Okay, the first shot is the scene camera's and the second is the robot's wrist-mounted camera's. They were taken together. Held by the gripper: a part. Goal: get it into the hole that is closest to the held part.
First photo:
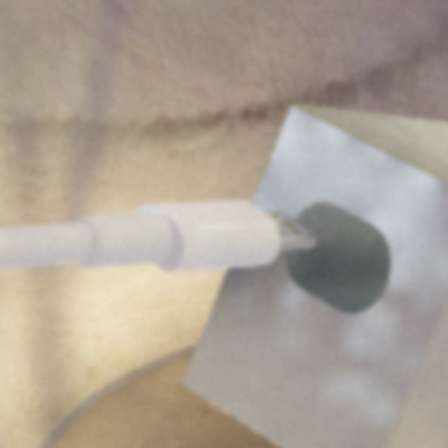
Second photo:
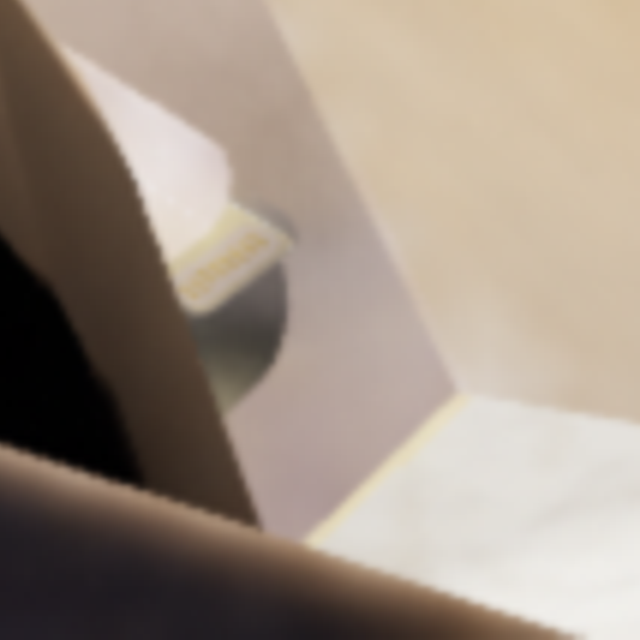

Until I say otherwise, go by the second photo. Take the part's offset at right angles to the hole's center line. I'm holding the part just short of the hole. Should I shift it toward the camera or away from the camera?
I should shift it away from the camera.
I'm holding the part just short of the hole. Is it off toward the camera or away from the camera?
It's off toward the camera.
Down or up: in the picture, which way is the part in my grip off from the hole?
up
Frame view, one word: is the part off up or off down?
up
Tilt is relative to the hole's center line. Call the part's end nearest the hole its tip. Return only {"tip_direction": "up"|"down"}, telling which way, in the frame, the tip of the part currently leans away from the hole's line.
{"tip_direction": "down"}
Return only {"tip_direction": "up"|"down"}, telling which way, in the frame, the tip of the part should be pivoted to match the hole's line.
{"tip_direction": "up"}
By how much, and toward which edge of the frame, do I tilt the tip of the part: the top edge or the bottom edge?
15° toward the top edge
